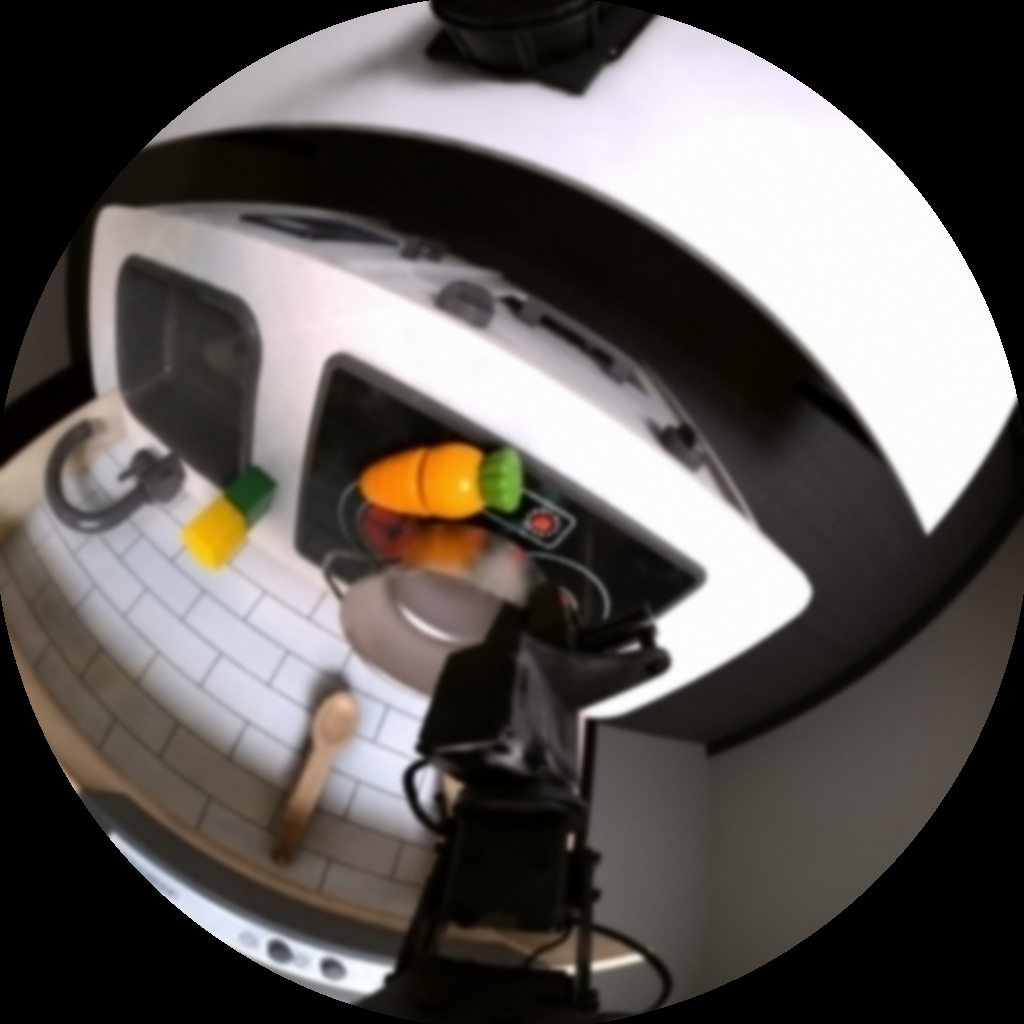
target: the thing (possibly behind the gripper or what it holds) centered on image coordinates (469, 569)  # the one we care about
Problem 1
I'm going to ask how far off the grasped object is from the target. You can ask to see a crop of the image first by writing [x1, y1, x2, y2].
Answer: [270, 220, 890, 840]
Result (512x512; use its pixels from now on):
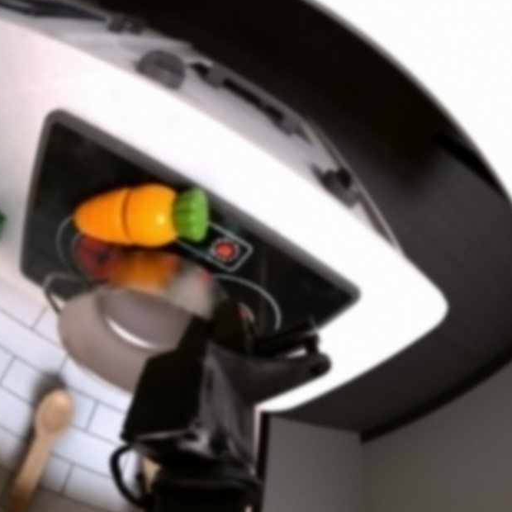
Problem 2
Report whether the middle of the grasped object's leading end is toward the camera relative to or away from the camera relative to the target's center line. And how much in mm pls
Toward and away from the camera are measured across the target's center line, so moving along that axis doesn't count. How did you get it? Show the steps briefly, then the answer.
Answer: Leading end at (160, 305), target at (164, 288)
Gap along the axis ≈ 25.3 mm
Pushed straight on, it lands at (169, 283)
Its miss has a component of 6.9 px toward the camera
Scale that way ≈ 0.81 px/mm
Offset = 6.9 / 0.81 = 8.5 mm
Answer: Toward, 8.5 mm
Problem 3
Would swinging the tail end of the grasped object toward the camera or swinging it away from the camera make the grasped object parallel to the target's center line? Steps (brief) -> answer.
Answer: If it were straight, the grasped object would be seen about 52° from end-on
It's seen about 47° from end-on
Its tail end leans 52 - 47 = 5° toward the camera, so its leading end points away from the camera
Answer: Away
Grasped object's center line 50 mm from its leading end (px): (143, 358)
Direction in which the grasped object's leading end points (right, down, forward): [0.13, -0.52, 0.84]
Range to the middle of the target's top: 25.0 cm
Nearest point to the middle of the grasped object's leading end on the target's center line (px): (156, 311)
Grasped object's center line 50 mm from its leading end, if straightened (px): (141, 360)
